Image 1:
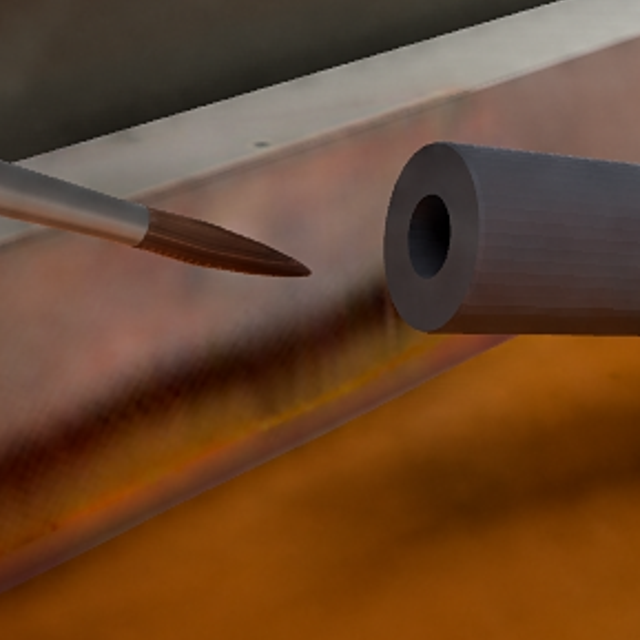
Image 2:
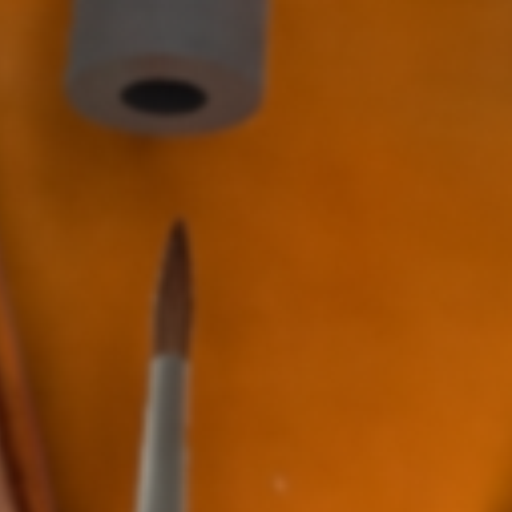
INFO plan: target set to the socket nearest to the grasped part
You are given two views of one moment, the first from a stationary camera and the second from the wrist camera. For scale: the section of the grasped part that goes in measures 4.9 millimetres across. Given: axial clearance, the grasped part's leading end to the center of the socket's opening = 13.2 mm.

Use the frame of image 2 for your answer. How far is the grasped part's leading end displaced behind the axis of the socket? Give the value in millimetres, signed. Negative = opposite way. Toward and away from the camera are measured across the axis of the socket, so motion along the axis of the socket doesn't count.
3.6
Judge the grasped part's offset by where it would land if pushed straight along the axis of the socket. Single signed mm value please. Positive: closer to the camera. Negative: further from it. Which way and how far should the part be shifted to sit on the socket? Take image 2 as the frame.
3.6
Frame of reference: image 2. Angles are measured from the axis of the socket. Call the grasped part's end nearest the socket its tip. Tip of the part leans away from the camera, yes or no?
Yes
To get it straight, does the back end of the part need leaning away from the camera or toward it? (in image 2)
Away from the camera
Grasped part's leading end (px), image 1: (310, 273)
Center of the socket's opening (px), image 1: (428, 236)
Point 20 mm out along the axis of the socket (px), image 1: (248, 224)
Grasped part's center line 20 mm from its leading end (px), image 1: (123, 222)
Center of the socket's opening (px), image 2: (163, 97)
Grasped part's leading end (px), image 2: (179, 217)
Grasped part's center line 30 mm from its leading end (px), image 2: (164, 465)
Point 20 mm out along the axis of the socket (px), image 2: (151, 262)
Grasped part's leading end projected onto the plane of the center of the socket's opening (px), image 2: (187, 113)
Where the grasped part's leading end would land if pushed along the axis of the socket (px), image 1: (426, 278)
